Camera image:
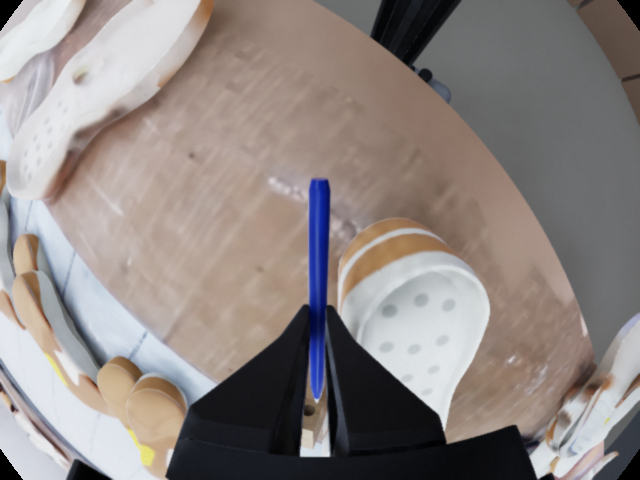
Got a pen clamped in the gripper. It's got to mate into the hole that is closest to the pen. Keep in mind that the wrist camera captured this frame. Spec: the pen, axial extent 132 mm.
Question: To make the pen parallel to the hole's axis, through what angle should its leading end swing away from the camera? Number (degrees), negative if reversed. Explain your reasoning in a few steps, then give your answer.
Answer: Leading end at (316, 402)
50 mm back along its center line: (317, 350)
If it were straight, that would be at (318, 351)
The difference has a component of 1.4 px away from the camera
At about 1.48 px/mm, that's 1.4 / 1.48 = 0.9 mm
Its back end leans asin(0.9 / 50) = 1° that way, so its leading end points towards the camera
=> 1
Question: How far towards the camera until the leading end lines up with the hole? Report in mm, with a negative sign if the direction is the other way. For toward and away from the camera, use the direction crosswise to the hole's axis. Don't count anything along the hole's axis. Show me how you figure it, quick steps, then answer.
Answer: Leading end at (316, 402), hole at (308, 410)
Gap along the axis ≈ 23.1 mm
Pushed straight in, it lands at (316, 418)
Its miss has a component of 8.2 px towards the camera
Scale that way ≈ 1.19 px/mm
Offset = 8.2 / 1.19 = 6.9 mm
=> -6.9
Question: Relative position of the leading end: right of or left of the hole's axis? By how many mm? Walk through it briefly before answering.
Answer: Leading end at (316, 402), hole at (308, 410)
Gap along the axis ≈ 23.1 mm
Pushed straight in, it lands at (316, 418)
Its miss has a component of 8.3 px right
Scale that way ≈ 1.45 px/mm
Offset = 8.3 / 1.45 = 5.7 mm
=> 5.7 mm right
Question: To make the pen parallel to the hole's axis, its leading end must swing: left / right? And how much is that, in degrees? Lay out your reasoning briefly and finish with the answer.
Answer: Leading end at (316, 402)
50 mm back along its center line: (317, 350)
If it were straight, that would be at (318, 351)
The difference has a component of 0.5 px left
At about 2.04 px/mm, that's 0.5 / 2.04 = 0.2 mm
Its back end leans asin(0.2 / 50) = 0° that way
=> 0°
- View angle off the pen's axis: 32°
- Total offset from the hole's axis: 9.0 mm
